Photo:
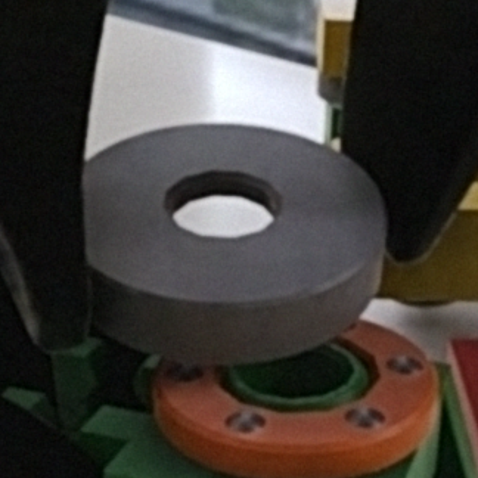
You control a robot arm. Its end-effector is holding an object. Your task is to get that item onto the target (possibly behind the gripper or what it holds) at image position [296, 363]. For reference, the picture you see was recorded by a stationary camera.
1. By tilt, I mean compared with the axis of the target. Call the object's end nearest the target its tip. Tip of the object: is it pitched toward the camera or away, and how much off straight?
Away, 13°
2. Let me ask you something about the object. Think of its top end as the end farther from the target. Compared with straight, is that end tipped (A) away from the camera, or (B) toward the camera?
B
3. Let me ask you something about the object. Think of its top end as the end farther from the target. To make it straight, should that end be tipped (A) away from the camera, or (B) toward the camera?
A
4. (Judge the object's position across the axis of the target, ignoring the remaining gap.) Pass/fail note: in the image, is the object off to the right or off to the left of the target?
Off to the left
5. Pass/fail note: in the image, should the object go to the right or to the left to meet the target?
To the right
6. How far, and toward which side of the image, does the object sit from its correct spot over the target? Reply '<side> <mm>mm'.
left 10.4mm
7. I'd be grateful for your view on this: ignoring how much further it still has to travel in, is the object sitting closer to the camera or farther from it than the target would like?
farther
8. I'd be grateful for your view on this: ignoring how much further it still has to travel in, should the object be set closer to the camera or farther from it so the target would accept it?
closer
